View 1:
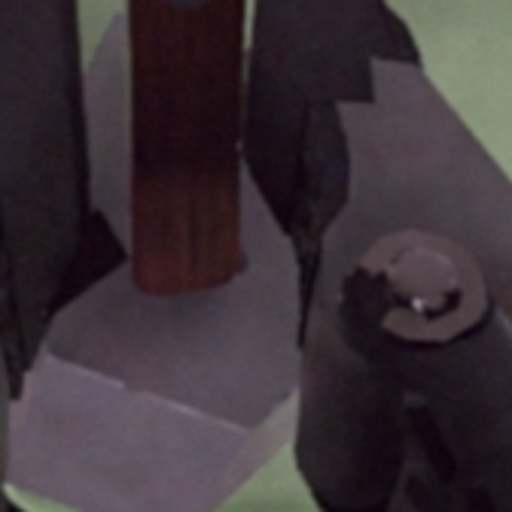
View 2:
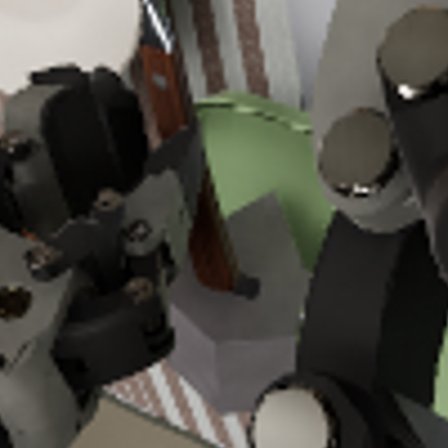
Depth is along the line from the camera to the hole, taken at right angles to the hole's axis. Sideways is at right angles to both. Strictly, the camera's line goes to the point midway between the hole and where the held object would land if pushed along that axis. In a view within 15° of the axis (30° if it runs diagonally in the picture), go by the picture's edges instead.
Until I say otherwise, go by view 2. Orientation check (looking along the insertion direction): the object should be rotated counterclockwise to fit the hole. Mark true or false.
True

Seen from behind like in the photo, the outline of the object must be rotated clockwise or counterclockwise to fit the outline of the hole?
counterclockwise

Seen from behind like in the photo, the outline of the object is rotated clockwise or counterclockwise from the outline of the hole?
clockwise

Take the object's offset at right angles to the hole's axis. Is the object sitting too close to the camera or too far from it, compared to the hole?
Too close

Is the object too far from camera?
No

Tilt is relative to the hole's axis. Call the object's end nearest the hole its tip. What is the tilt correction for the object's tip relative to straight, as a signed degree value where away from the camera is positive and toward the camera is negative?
+8°

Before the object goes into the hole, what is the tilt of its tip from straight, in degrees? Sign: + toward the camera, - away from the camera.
+8°

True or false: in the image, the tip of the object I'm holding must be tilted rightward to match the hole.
False

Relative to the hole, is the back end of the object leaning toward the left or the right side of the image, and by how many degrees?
Toward the left side, 11 degrees

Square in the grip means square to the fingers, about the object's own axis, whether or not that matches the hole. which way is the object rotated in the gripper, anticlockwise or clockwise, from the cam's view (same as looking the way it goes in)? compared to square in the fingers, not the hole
anticlockwise

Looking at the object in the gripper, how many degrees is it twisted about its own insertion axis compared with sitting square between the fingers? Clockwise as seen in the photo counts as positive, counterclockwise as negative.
-9°

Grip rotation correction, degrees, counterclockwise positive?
-9°

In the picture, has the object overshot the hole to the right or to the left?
It has overshot to the left.

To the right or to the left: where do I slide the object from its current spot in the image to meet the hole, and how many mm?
To the right, 6.1 mm

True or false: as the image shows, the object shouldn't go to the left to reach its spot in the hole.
True
